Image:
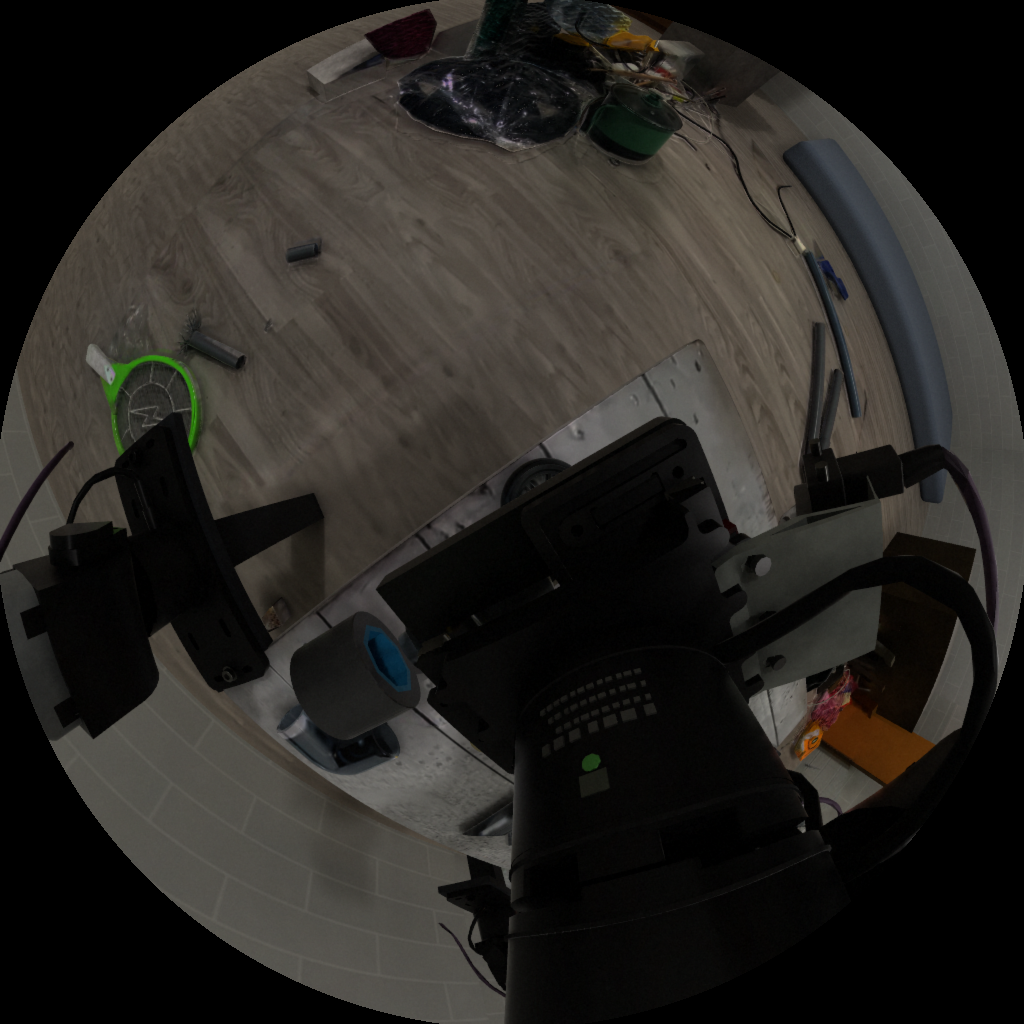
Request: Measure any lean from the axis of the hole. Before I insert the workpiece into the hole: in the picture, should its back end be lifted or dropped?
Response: Dropped

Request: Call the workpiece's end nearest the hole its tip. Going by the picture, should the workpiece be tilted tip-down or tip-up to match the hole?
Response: tip-up

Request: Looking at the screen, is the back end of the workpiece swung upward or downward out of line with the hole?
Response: upward

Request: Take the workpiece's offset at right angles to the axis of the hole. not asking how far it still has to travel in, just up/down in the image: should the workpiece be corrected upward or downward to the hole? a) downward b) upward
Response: b

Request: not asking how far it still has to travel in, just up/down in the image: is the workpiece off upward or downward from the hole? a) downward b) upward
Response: a

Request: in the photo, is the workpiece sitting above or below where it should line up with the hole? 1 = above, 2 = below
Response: 2

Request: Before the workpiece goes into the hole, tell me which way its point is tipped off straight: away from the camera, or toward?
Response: Toward

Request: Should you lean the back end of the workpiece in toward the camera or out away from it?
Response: toward
